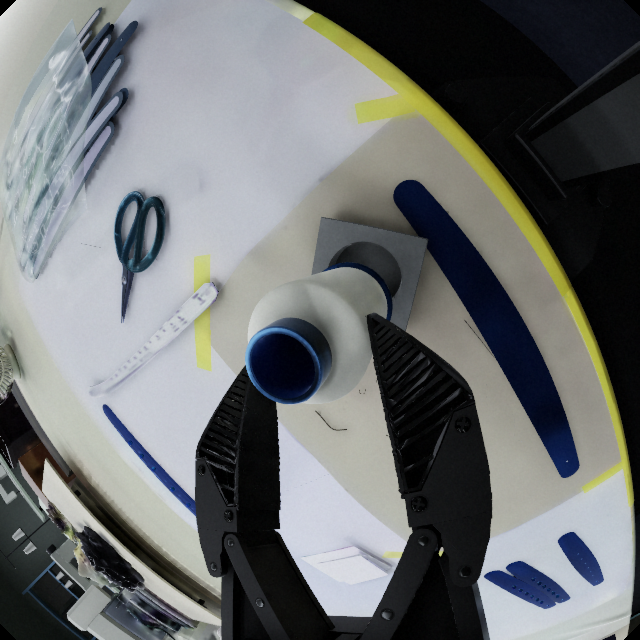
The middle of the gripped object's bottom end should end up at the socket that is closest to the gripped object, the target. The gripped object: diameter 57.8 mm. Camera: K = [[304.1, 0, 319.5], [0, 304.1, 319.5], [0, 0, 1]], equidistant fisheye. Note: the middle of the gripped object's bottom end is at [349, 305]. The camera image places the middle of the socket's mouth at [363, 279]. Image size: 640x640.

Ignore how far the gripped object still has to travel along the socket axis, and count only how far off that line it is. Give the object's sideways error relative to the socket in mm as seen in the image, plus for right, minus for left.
-4.6 mm

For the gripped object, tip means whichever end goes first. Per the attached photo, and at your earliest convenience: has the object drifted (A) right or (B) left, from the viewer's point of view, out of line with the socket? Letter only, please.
B

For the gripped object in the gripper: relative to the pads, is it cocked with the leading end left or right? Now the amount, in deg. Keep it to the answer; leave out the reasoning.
right, 1°

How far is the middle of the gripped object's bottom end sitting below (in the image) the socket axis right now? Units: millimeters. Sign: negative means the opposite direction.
12.1

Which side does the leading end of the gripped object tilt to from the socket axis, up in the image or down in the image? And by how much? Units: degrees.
down, 3°

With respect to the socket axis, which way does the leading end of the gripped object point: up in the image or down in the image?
down

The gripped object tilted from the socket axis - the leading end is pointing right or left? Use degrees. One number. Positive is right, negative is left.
2

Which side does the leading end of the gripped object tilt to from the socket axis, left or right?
right
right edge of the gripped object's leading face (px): [392, 308]
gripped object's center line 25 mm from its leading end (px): [341, 313]
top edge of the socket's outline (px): [364, 241]
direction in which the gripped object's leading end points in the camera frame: [0.30, -0.23, 0.93]
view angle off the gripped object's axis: 16°
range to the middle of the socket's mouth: 23.5 cm
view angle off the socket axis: 11°

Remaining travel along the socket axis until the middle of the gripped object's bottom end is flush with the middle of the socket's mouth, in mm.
Unclear when looking along the axis: probably 18 to 42 mm. A look from the side would help.
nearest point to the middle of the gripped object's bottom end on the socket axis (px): [356, 288]
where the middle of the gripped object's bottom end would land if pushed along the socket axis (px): [357, 294]
